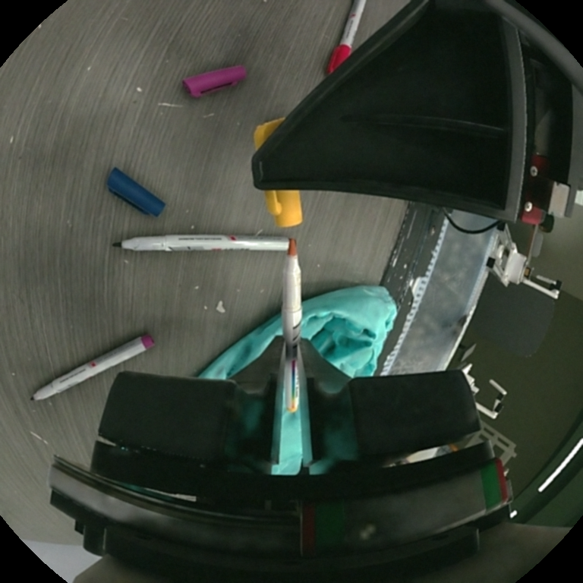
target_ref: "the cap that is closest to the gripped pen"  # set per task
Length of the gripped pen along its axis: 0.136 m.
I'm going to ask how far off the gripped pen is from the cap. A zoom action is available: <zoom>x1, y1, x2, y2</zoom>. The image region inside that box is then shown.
<zoom>250, 190, 370, 310</zoom>
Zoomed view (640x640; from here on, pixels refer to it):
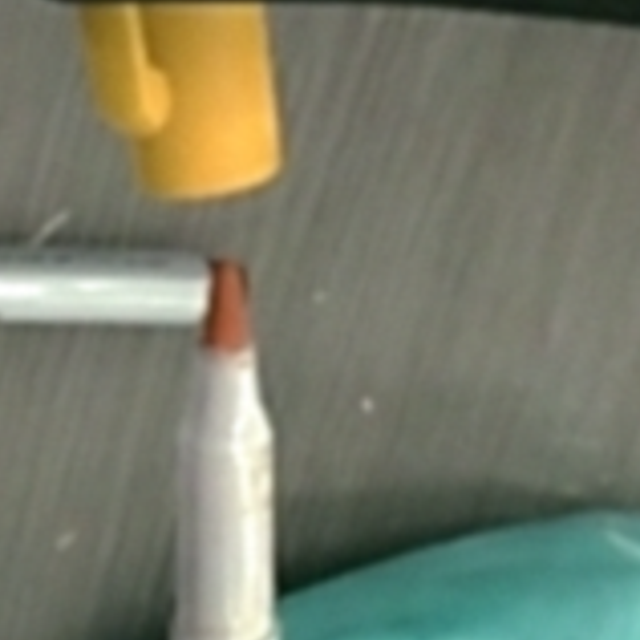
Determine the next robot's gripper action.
Swing the gripped pen's tail end 8 degrees to the right and 2 degrees toward the viewer, pivoting on its leading end. Shift the gripped pen 4.2 mm toward the viewer. Then push it straight in.
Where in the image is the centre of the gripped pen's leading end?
[225, 259]
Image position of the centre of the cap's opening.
[209, 175]
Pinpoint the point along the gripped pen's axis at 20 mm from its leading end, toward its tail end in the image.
[224, 473]
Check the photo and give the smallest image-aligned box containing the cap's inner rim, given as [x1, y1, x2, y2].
[149, 156, 269, 195]
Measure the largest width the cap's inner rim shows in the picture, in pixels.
122
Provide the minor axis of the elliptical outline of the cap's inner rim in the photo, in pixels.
35
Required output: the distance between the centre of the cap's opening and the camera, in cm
10.2 cm
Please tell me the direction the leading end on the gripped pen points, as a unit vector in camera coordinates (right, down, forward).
[0.00, -0.83, -0.56]
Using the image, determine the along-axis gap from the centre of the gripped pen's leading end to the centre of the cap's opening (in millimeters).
8.5
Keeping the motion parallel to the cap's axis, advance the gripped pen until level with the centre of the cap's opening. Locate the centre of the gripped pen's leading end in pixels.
[210, 159]
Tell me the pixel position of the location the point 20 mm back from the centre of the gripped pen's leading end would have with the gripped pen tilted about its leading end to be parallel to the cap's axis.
[256, 474]
